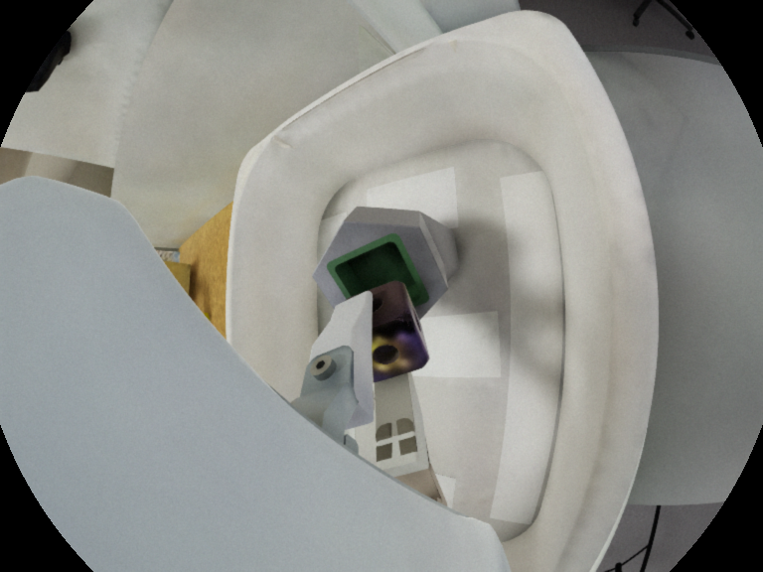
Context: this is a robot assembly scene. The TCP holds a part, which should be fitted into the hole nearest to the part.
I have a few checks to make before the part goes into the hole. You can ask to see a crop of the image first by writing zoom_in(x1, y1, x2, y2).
zoom_in(270, 180, 450, 360)
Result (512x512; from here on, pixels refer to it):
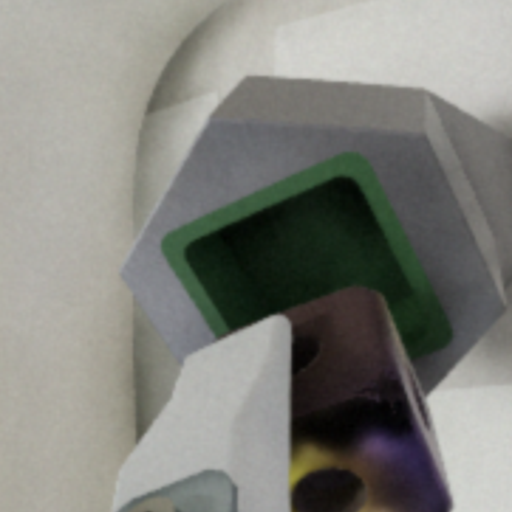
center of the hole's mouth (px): [307, 291]
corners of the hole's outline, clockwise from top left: [178, 247], [351, 170], [435, 334], [270, 393]
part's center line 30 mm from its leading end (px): [328, 478]
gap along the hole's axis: 10 mm
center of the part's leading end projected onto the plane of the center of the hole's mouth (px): [326, 347]

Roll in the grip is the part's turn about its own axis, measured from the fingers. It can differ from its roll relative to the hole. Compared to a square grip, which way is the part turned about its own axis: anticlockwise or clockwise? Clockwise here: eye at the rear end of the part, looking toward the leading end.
clockwise

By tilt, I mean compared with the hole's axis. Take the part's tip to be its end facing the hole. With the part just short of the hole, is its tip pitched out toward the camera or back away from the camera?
Back away from the camera

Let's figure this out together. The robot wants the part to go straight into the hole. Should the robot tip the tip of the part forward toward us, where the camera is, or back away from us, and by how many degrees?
Forward toward us, 2 degrees.

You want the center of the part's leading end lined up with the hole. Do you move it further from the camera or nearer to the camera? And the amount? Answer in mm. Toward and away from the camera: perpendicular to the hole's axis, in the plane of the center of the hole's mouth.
nearer, 12 mm

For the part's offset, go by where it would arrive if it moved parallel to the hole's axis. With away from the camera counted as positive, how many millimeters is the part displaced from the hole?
12 mm

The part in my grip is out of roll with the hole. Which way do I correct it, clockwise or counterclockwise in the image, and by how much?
Counterclockwise, by 5°.

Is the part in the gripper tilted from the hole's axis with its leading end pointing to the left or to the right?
left
